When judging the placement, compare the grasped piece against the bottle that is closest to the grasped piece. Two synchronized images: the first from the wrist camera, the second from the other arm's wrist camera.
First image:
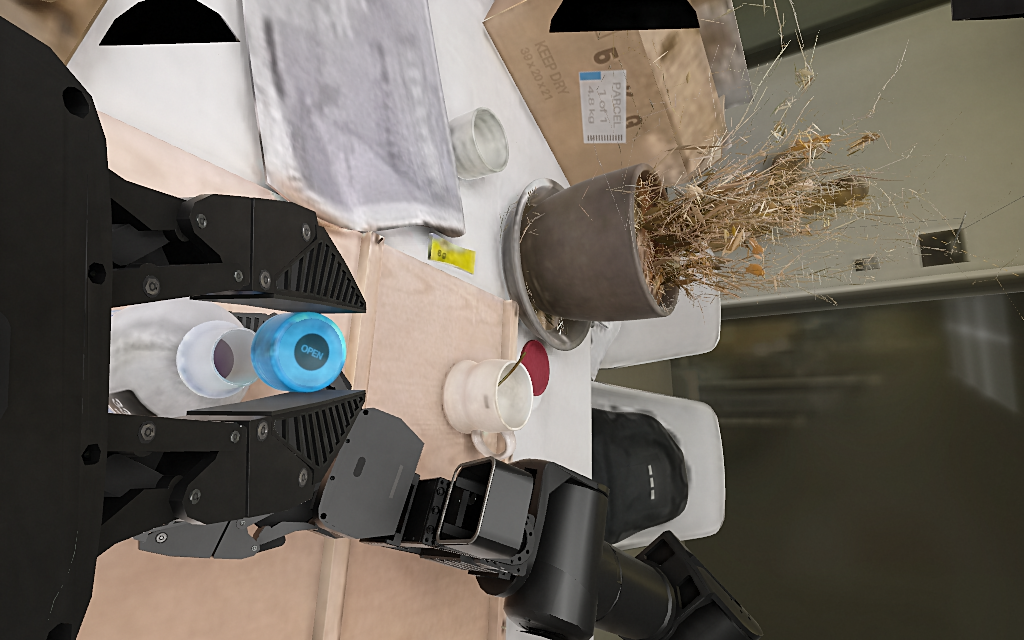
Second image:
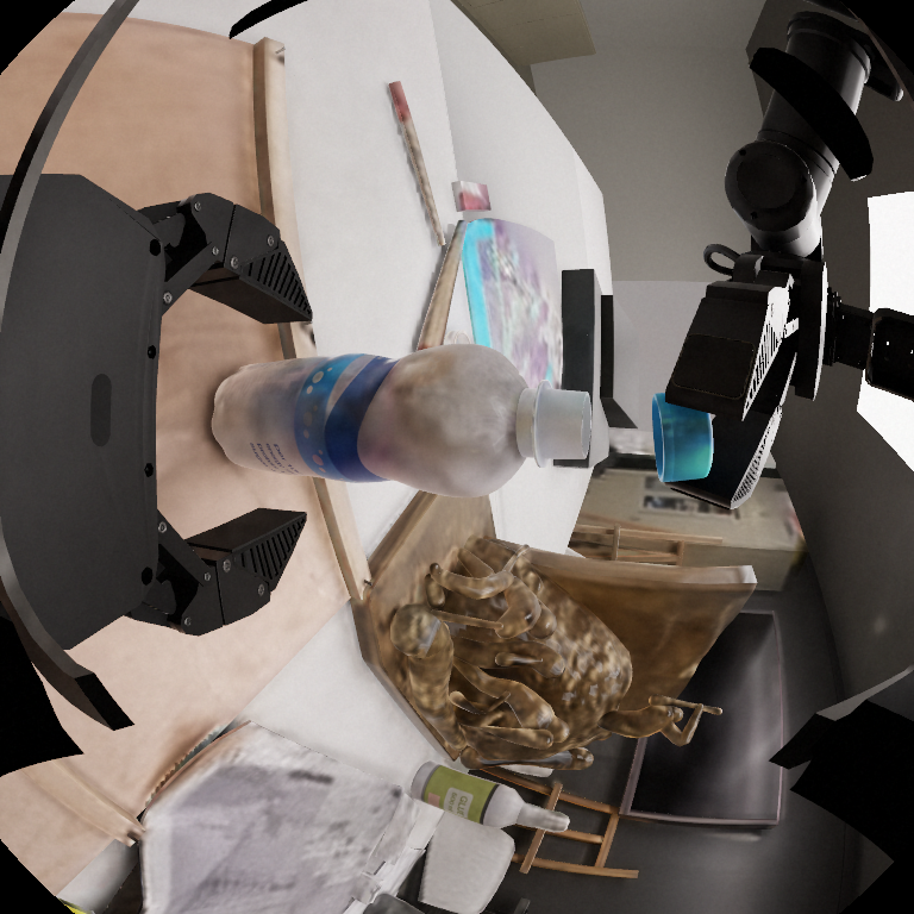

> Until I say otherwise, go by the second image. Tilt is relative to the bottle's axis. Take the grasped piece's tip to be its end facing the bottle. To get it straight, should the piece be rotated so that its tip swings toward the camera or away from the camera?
Away from the camera
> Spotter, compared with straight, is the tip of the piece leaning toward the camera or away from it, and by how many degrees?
Toward the camera, 5°
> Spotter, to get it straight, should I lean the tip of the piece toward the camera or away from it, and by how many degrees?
Away from the camera, 5°
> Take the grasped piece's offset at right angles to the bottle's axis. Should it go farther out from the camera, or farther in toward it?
Farther out from the camera, 4 mm.
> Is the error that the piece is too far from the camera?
No
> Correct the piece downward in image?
No
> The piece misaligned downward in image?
Yes
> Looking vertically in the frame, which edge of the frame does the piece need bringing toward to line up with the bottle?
The top edge
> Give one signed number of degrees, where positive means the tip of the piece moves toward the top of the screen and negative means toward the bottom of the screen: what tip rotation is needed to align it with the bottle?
8
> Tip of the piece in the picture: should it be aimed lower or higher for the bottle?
higher
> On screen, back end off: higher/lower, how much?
Higher, 8°
